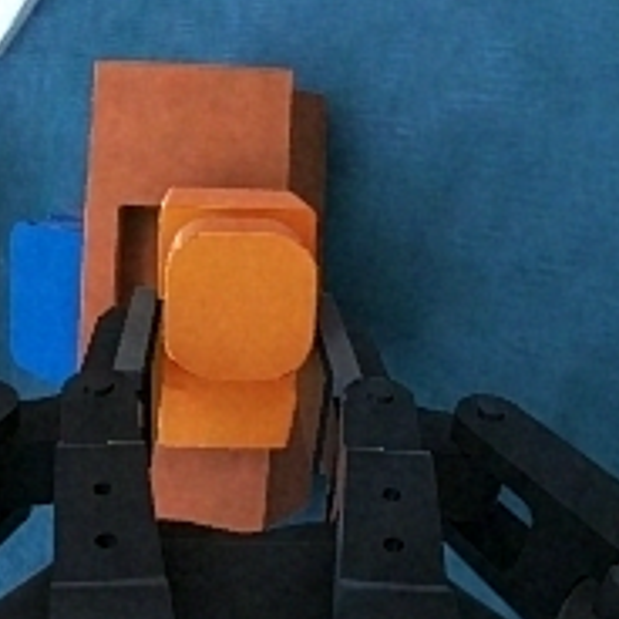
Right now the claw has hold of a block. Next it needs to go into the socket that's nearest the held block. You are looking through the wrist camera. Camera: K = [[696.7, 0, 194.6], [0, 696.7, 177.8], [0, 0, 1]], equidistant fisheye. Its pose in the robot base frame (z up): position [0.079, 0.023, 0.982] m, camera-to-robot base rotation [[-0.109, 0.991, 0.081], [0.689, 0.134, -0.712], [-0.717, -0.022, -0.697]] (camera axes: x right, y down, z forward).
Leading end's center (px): [226, 308]
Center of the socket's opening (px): [174, 327]
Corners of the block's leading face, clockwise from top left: [168, 186], [293, 191], [279, 419], [162, 416]
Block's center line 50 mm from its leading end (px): [235, 376]
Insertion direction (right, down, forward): [0.02, 0.05, 1.00]
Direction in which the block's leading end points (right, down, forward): [0.01, -0.08, 1.00]

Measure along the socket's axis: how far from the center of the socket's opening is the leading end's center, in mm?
Unclear when looking along the axis: probably 0 to 11 mm. A look from the side would settle it.
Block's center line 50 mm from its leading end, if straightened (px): [232, 344]
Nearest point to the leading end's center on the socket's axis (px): [173, 331]
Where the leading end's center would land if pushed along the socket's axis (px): [225, 305]

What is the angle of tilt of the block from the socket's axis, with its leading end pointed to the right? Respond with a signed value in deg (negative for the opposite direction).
-0.7

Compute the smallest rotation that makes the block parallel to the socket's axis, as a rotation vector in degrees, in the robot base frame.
[1, -5, 5]

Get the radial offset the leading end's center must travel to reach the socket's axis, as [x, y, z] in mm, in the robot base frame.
[7.7, -8.8, 9.9]

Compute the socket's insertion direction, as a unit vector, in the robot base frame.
[0.13, -0.69, -0.71]

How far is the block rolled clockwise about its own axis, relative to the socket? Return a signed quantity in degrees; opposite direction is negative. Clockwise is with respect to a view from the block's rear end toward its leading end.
-1.1

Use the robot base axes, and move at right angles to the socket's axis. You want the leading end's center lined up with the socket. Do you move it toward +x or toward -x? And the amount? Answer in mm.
+x, 7.7 mm

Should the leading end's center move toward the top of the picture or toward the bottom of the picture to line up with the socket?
Down

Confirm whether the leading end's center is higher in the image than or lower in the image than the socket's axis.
Higher

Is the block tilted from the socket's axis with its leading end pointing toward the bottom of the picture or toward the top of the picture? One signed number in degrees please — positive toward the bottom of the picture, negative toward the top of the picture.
-7.6
